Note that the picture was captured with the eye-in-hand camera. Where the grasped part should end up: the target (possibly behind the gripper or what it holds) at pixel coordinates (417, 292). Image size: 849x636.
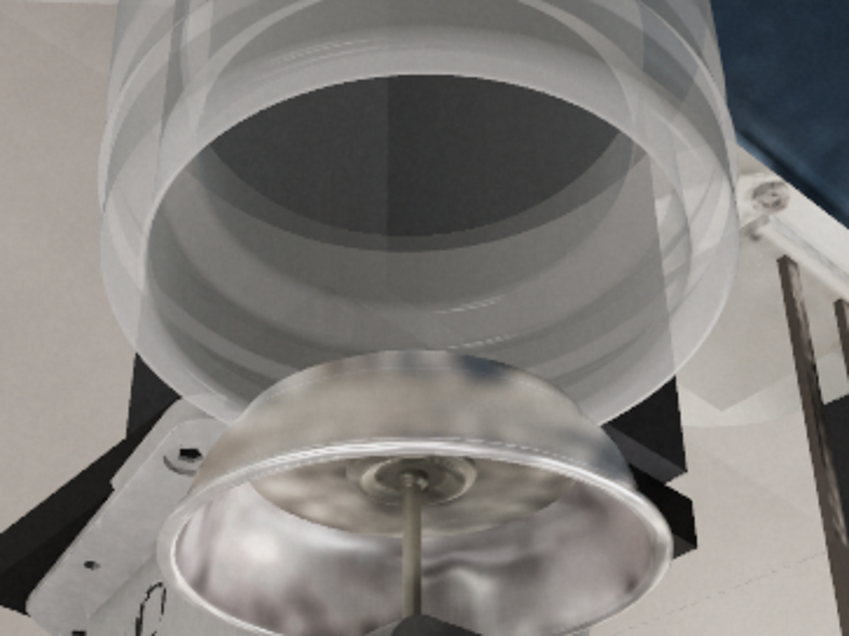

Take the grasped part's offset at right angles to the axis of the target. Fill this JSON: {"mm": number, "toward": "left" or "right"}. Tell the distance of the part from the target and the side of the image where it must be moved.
{"mm": 0.6, "toward": "right"}
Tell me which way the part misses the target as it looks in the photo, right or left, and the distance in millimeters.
Left, 0.6 millimeters
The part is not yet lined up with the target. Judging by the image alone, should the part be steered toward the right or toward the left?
Toward the right
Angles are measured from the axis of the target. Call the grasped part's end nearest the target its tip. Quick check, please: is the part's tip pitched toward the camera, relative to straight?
Yes
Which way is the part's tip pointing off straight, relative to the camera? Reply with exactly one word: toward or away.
toward
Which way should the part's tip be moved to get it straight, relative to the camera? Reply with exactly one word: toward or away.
away
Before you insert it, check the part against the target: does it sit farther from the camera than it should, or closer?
Farther
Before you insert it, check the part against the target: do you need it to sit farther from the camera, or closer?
Closer
